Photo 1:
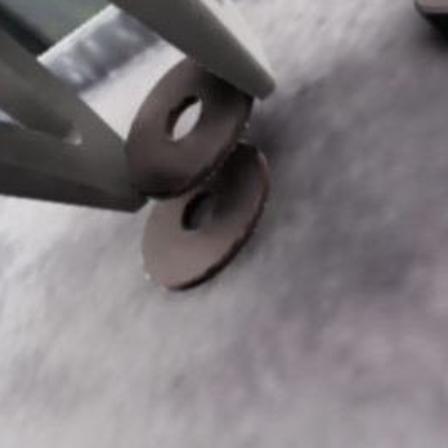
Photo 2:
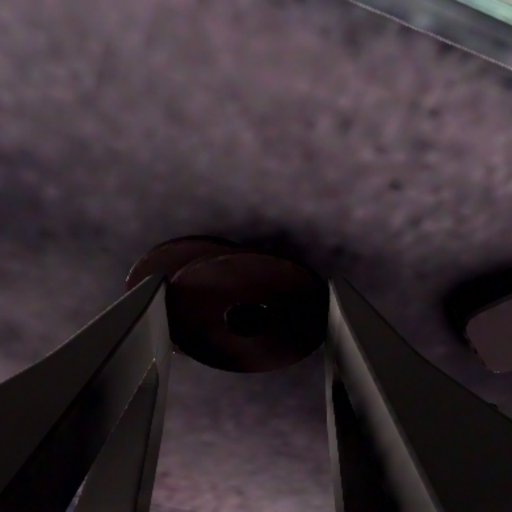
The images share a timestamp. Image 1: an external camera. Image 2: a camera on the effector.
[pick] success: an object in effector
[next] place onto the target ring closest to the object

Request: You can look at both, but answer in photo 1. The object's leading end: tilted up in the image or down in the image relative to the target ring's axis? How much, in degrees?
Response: 3° up
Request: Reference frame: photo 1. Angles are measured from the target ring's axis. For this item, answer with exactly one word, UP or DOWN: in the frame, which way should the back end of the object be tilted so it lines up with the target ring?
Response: UP
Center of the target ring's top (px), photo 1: (198, 210)
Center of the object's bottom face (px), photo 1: (191, 124)
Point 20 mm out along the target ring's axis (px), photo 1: (112, 149)
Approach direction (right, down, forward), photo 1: [0.66, 0.53, 0.54]
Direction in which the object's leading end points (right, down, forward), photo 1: [0.64, 0.47, 0.60]
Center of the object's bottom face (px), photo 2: (248, 310)
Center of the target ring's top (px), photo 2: (202, 304)
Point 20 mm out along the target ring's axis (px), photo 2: (191, 384)
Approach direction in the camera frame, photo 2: [-0.06, -0.55, 0.83]
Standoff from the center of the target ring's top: 10 mm
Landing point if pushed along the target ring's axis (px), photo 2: (250, 275)
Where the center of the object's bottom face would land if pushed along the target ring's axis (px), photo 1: (229, 154)
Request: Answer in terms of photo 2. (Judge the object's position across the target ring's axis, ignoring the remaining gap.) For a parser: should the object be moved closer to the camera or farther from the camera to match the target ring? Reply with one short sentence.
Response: It should be moved farther from the camera.
